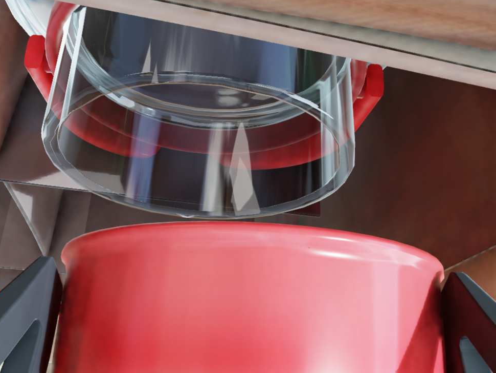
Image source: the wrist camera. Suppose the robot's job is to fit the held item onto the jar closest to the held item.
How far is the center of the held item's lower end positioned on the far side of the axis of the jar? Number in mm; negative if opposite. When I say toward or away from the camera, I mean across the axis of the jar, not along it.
3.3
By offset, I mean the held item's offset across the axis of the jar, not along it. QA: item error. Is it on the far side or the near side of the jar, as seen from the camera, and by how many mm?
Far side, 3.3 mm
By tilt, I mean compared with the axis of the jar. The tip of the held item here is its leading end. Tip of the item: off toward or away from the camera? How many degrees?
Toward, 4°
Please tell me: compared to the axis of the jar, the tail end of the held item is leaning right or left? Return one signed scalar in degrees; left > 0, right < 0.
0
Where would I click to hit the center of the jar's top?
[200, 167]
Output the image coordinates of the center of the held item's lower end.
[249, 269]
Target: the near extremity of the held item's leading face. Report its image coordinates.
[266, 222]
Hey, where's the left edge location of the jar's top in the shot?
[47, 159]
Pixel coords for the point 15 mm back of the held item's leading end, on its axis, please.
[247, 320]
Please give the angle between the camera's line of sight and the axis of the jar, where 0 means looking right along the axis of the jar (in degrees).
65°
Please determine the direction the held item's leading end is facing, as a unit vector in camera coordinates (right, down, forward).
[0.05, -0.94, 0.35]
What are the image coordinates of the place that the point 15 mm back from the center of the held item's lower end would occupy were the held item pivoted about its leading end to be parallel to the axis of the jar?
[248, 320]
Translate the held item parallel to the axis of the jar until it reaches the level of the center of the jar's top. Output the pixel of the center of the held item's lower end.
[252, 175]
